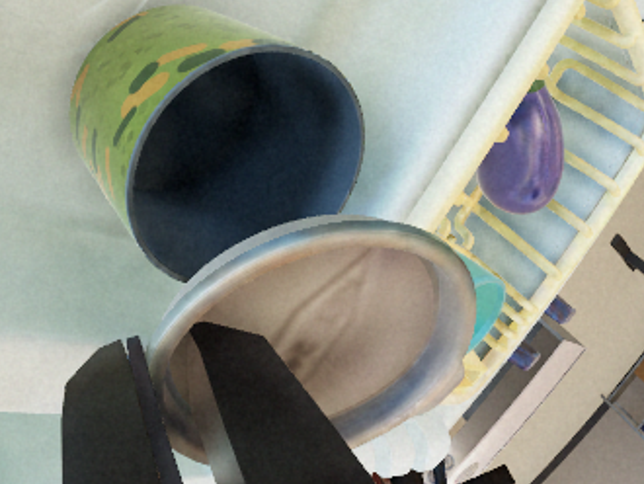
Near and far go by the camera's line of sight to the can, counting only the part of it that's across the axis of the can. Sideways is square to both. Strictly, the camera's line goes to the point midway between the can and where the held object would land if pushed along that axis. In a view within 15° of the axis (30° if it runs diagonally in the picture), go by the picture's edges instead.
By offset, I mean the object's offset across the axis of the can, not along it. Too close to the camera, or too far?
Too far.
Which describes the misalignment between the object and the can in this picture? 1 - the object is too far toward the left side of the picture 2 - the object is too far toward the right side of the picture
1
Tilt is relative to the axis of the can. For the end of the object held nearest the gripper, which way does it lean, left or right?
left
